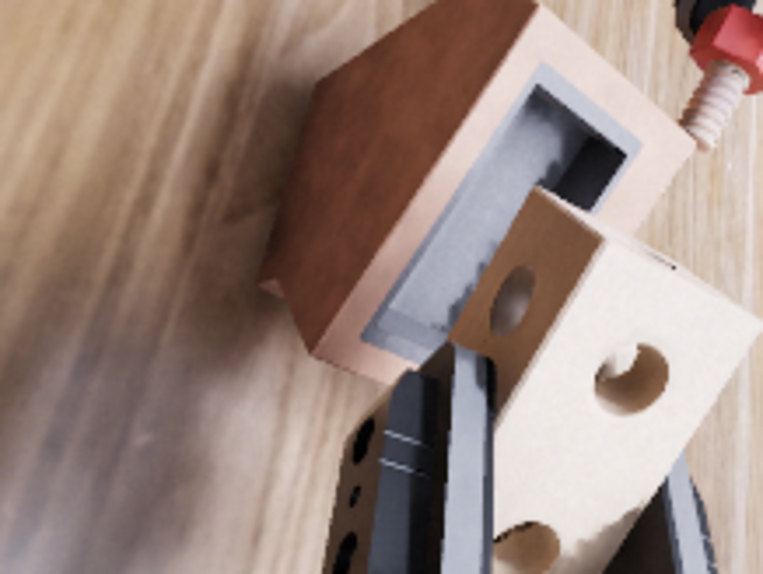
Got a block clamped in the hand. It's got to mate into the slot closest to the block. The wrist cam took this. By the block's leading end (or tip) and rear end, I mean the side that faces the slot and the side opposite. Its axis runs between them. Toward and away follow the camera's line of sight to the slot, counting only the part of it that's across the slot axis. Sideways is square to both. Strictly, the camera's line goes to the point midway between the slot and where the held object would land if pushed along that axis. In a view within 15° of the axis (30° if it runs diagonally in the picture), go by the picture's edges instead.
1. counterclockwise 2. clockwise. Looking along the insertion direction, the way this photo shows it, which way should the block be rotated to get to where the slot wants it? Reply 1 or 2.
2
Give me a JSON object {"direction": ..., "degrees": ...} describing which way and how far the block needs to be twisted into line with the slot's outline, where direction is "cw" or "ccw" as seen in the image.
{"direction": "cw", "degrees": 5}
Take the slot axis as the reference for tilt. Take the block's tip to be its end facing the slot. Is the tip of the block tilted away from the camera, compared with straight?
Yes
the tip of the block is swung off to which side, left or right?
right
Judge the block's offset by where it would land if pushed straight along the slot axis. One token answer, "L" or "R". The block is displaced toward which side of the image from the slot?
L
